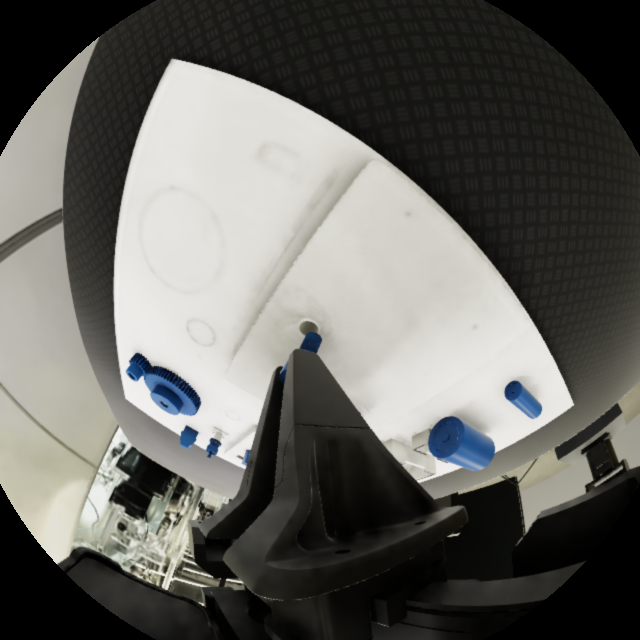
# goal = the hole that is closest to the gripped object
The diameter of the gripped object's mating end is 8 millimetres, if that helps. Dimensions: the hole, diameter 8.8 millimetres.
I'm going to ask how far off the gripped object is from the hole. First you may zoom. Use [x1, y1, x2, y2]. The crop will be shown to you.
[260, 290, 360, 390]
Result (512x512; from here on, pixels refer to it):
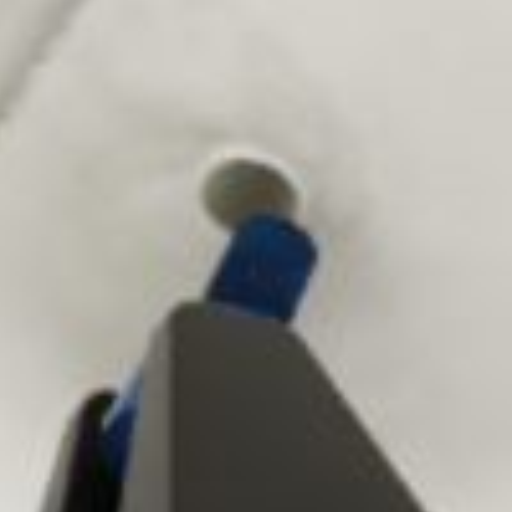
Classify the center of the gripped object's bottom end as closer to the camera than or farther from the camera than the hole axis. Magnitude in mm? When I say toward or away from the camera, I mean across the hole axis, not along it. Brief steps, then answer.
Leading end at (275, 248), hole at (249, 200)
Gap along the axis ≈ 1.4 mm
Pushed straight in, it lands at (277, 238)
Its miss has a component of 27.6 px farther from the camera
Scale that way ≈ 8.28 px/mm
Offset = 27.6 / 8.28 = 3.3 mm
=> farther, 3.3 mm
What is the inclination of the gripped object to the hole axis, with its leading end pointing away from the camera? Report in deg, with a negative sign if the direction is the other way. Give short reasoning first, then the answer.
Leading end at (275, 248)
10 mm back along its center line: (243, 317)
If it were straight, that would be at (253, 322)
The difference has a component of 0.7 px closer to the camera
At about 8.21 px/mm, that's 0.7 / 8.21 = 0.1 mm
Its back end leans asin(0.1 / 10) = 1° that way, so its leading end points farther from the camera
=> 1
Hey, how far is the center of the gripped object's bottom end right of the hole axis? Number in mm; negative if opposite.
3.5
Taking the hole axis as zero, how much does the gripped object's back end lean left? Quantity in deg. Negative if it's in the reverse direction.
6
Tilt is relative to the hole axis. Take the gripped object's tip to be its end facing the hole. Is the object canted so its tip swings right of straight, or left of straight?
Right
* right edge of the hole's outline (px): (296, 215)
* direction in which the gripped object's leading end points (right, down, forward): [0.25, -0.54, 0.80]
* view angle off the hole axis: 40 degrees
